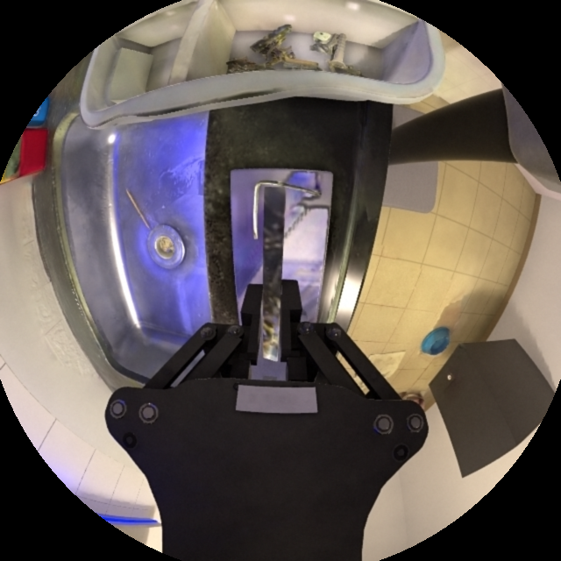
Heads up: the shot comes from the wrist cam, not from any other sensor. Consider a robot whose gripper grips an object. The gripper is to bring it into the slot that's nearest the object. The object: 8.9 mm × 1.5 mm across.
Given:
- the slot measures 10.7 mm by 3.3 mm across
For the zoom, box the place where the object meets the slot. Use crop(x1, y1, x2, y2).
crop(210, 320, 320, 430)
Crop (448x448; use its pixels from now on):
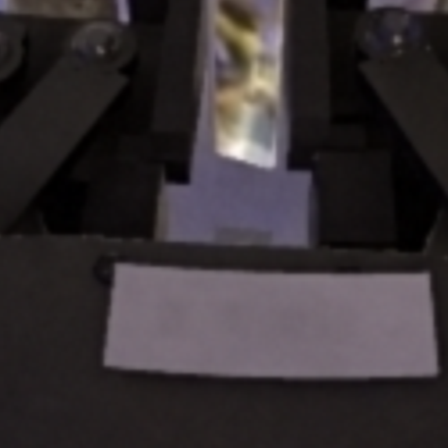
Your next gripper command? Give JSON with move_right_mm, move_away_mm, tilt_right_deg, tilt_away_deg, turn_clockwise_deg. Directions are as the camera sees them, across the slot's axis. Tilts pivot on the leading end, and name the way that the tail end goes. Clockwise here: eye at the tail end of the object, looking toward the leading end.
{"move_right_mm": -1.3, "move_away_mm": 6.1, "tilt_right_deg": -2, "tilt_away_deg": 0, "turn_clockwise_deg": -14}
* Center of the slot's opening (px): (241, 235)
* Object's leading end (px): (245, 158)
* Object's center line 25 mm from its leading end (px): (247, 31)
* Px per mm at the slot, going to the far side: 4.5
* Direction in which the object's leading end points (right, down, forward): [-0.04, 0.89, 0.46]
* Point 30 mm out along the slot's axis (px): (234, 121)
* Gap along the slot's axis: 28.2 mm
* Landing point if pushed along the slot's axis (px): (250, 263)
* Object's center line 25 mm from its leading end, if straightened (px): (240, 31)
